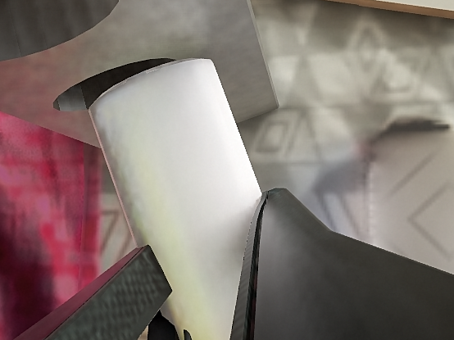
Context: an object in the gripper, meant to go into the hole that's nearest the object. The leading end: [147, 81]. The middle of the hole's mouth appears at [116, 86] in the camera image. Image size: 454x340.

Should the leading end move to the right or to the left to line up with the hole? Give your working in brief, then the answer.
Leading end at [147, 81], hole at [116, 86]
Gap along the axis ≈ 2.5 mm
Pushed straight in, it lands at [144, 69]
Its miss has a component of 31.7 px to the right
Scale that way ≈ 5.29 px/mm
Offset = 31.7 / 5.29 = 6.0 mm
Answer: Left
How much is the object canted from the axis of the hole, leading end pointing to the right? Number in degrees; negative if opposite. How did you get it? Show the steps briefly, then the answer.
Leading end at [147, 81]
30 mm back along its center line: [202, 233]
If it were straight, that would be at [193, 236]
The difference has a component of 10.4 px to the right
At about 5.61 px/mm, that's 10.4 / 5.61 = 1.9 mm
Its rear end leans asin(1.9 / 30) = 4° that way, so its leading end points to the left
Answer: -4
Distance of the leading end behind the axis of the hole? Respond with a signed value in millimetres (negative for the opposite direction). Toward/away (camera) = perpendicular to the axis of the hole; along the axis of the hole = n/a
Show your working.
Leading end at [147, 81], hole at [116, 86]
Gap along the axis ≈ 2.5 mm
Pushed straight in, it lands at [144, 69]
Its miss has a component of 9.8 px toward the viewer
Scale that way ≈ 2.35 px/mm
Offset = 9.8 / 2.35 = 4.2 mm
Answer: -4.2
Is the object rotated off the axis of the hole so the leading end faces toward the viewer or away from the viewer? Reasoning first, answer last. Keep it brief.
If it were straight, the object would be seen about 65° from end-on
It's seen about 70° from end-on
Its rear end leans 70 - 65 = 5° away from the viewer, so its leading end points toward the viewer
Answer: Toward
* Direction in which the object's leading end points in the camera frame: [-0.34, -0.94, 0.07]
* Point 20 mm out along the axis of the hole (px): [143, 182]
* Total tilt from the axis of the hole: 6°
